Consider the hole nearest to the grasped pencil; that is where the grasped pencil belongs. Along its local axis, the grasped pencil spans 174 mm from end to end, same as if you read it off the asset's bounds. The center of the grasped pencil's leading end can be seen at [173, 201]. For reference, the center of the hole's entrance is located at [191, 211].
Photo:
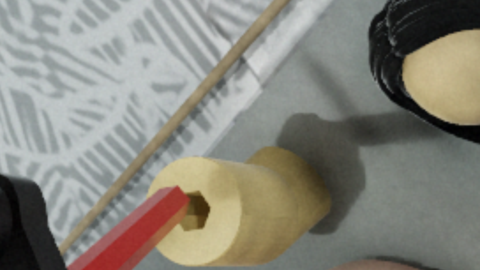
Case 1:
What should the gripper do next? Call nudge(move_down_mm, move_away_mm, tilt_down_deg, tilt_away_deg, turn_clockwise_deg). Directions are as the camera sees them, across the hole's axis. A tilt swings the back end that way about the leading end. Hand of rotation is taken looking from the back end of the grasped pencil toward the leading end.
nudge(1.6, 0.9, -15, 14, 0)
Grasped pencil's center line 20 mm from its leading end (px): [145, 227]
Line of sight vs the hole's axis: 27°
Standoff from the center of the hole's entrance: 1.00 cm
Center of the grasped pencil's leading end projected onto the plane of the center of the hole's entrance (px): [196, 203]
